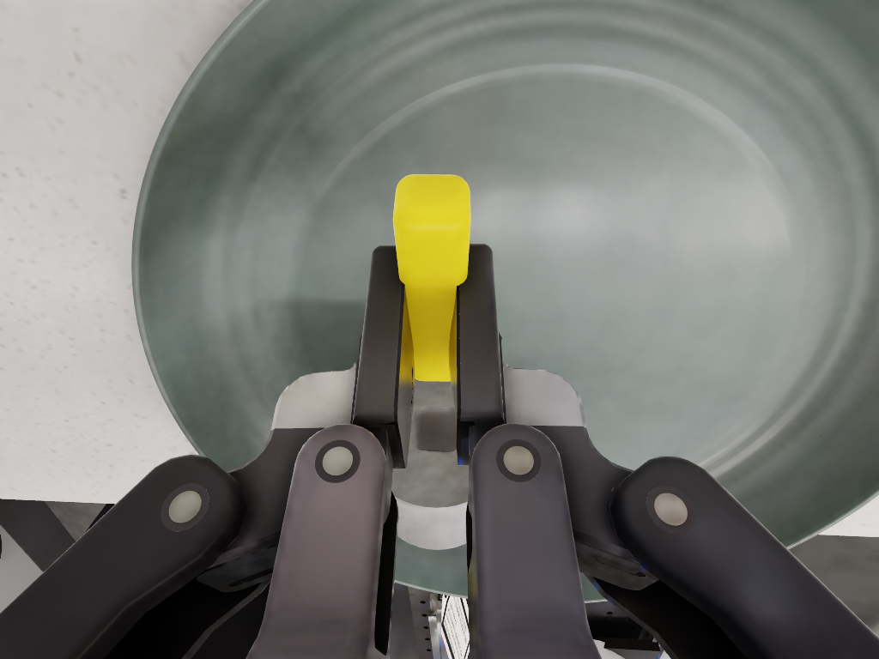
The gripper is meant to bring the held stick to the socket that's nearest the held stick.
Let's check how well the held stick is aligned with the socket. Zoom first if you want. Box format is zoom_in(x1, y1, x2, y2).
zoom_in(270, 240, 600, 570)
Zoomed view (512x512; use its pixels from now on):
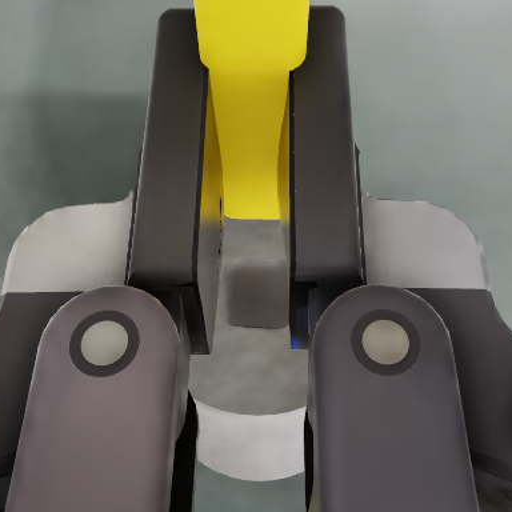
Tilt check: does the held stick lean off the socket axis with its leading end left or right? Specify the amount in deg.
0 degrees
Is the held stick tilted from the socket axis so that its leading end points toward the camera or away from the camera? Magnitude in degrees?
away, 4 degrees
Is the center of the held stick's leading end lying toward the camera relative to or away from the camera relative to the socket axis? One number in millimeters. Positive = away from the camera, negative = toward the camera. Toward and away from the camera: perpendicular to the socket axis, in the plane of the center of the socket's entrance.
2.5
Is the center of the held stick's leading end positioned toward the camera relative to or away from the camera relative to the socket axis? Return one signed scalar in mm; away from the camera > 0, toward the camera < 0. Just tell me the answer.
2.5
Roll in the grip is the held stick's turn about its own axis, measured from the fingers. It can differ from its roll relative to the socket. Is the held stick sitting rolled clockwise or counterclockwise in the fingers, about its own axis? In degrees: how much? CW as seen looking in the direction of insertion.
clockwise, 1 degree
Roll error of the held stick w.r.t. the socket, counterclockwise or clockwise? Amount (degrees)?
counterclockwise, 3 degrees
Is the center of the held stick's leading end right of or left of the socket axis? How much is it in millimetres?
0.0 mm
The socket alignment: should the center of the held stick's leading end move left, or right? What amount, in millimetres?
0.0 mm
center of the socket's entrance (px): [258, 292]
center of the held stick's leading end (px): [256, 191]
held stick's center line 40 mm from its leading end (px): [253, 15]
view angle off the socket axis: 26 degrees
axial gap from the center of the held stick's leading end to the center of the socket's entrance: 30.0 mm
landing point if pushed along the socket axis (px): [258, 279]
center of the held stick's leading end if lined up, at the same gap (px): [257, 205]
